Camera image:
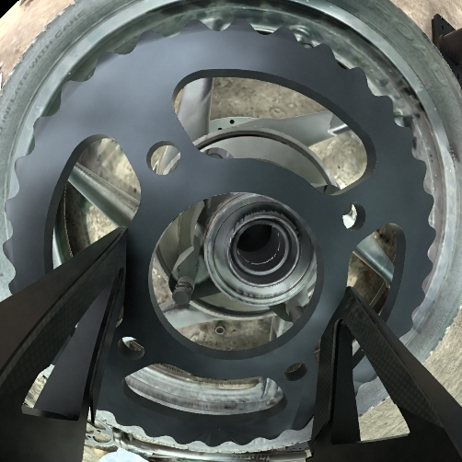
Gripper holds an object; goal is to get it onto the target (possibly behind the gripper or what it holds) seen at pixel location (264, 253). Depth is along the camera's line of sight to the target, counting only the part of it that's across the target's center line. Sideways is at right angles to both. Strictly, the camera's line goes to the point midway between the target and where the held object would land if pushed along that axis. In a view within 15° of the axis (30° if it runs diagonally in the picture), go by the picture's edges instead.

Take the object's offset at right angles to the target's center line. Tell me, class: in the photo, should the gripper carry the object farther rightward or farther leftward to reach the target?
It should carry it farther rightward.
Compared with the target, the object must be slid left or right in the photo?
Right
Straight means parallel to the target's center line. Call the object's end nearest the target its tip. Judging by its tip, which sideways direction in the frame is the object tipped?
Left
